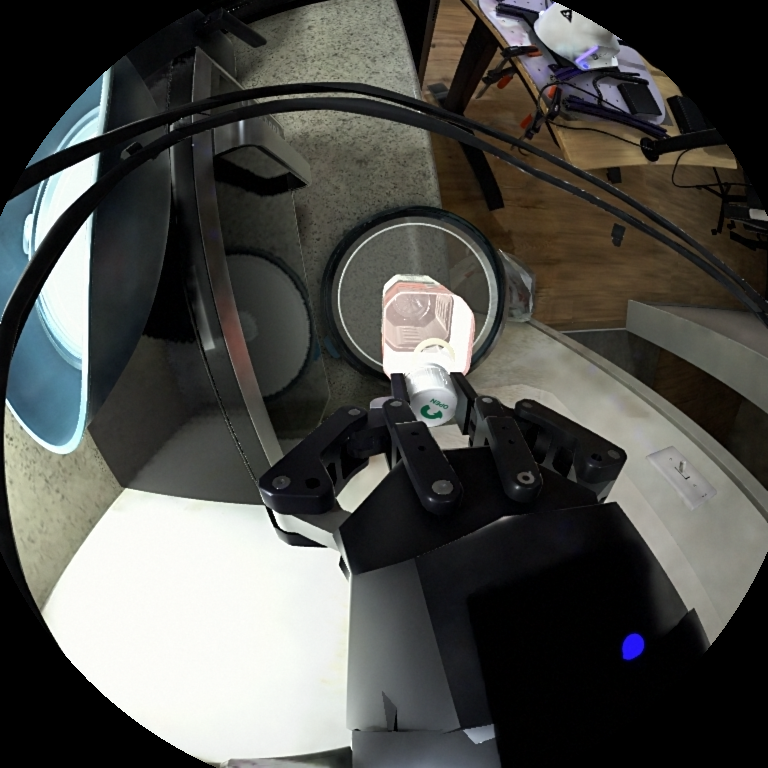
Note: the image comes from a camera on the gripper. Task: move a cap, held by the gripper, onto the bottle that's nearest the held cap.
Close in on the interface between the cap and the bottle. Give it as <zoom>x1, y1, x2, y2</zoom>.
<zoom>340, 310, 450, 420</zoom>
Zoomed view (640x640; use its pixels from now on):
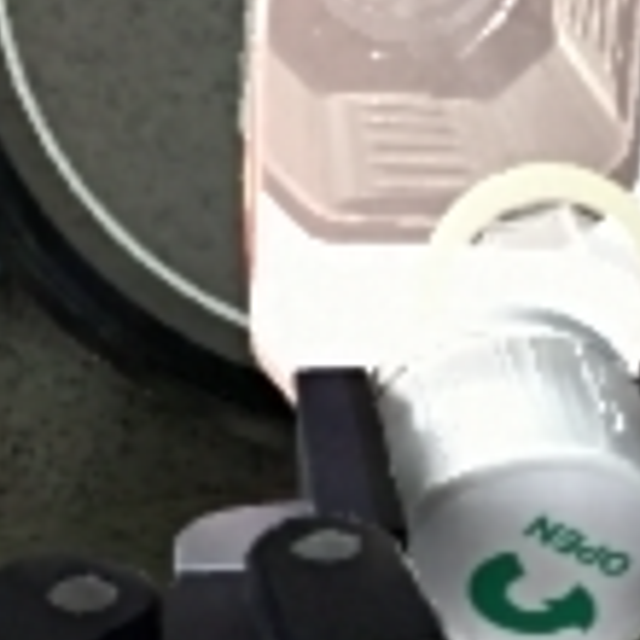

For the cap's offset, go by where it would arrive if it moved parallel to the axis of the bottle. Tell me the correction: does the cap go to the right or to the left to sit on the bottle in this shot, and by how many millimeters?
To the right, 10.6 millimeters

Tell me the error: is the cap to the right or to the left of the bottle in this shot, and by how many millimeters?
To the left, 10.6 millimeters
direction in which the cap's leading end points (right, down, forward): [-0.04, -0.61, 0.79]
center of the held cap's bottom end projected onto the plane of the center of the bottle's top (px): (478, 369)
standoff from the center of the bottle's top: 15.0 mm
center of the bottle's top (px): (574, 361)

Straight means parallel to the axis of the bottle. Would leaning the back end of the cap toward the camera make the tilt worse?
No

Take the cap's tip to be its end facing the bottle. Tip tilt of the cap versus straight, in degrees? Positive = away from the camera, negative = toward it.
-13°
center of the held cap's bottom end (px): (492, 426)
